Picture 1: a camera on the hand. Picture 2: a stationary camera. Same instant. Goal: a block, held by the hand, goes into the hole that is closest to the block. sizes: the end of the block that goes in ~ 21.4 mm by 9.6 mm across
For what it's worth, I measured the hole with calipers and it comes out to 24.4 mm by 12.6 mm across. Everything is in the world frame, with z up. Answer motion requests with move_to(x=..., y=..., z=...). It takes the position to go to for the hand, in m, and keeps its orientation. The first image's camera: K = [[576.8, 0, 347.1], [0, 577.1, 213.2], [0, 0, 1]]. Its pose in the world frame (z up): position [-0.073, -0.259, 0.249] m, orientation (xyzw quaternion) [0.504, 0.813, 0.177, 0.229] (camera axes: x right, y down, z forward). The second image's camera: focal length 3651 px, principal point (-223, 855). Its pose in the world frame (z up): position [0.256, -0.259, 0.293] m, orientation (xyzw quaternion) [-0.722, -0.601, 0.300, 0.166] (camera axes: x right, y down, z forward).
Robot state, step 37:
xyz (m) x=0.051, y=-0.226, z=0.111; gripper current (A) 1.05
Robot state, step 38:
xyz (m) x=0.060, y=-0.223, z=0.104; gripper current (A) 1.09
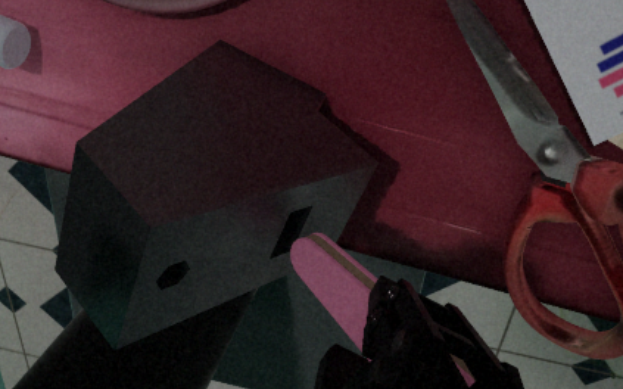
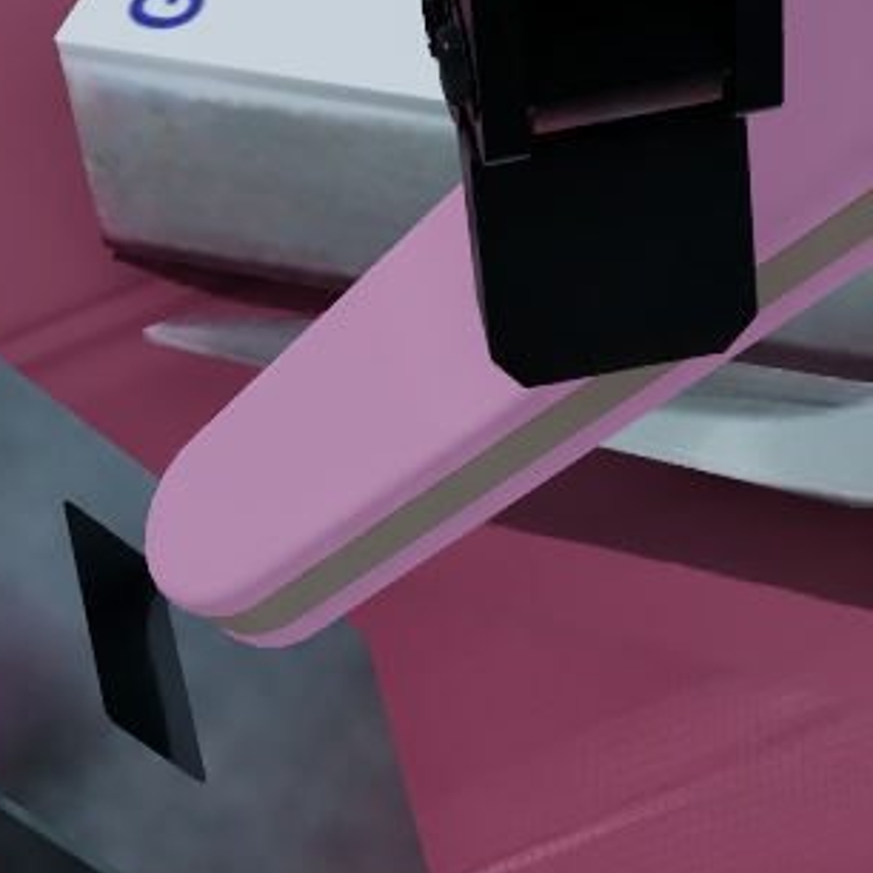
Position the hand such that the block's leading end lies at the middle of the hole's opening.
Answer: move_to(x=0.060, y=-0.228, z=0.100)
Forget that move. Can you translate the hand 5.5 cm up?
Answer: move_to(x=0.060, y=-0.223, z=0.159)
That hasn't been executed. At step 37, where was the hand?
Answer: x=0.051, y=-0.226, z=0.111
